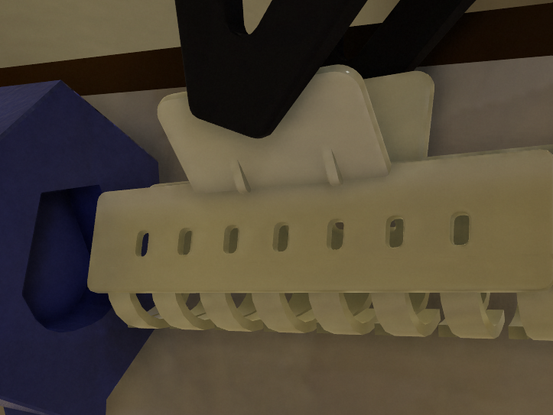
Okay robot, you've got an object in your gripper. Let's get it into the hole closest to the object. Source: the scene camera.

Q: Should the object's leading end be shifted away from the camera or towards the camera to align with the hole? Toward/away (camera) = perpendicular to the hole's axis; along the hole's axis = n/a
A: towards
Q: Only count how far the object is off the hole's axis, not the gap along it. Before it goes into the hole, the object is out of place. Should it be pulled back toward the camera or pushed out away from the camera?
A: Pulled back
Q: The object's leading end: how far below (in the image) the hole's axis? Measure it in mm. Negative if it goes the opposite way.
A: -1.2
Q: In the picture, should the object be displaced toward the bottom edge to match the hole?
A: Yes
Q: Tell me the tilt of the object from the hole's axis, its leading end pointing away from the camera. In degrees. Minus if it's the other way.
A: 1
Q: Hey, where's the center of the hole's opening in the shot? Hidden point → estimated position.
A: [76, 258]
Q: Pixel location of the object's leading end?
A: [131, 256]
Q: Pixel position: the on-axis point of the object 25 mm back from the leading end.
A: [230, 252]
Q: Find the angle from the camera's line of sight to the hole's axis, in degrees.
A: 49
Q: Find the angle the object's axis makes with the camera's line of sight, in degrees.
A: 52
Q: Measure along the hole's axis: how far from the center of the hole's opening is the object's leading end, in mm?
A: 12.1 mm
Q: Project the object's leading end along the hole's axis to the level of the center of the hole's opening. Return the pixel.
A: [89, 253]
